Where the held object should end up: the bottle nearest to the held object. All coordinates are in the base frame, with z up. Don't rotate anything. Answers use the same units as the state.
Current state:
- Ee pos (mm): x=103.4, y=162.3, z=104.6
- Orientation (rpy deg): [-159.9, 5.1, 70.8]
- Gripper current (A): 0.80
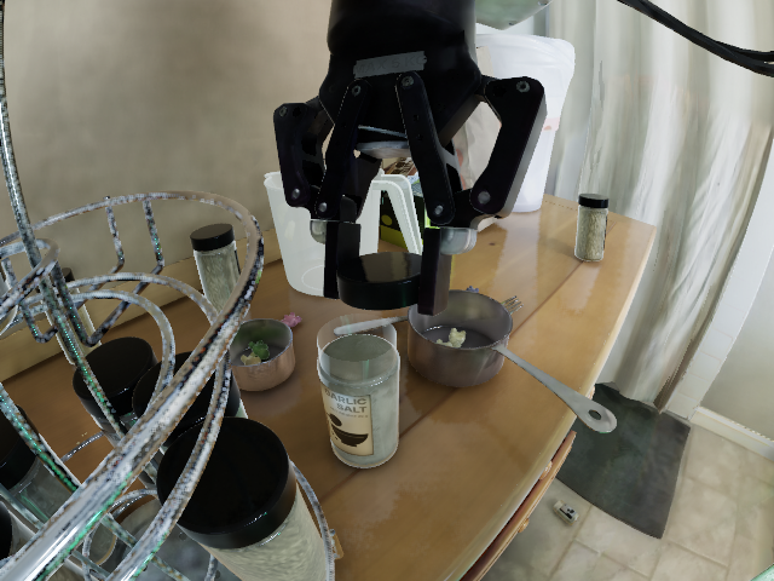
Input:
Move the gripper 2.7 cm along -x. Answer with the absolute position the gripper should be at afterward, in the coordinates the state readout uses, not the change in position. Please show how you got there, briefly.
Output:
Now at x=103.4, y=162.3, z=104.6
Move by x=-27.0, y=0.0, z=0.0
x: 103.4 - 27.0 = 76.4
y: 162.3 + 0.0 = 162.3
z: 104.6 + 0.0 = 104.6
Answer: x=76.4, y=162.3, z=104.6
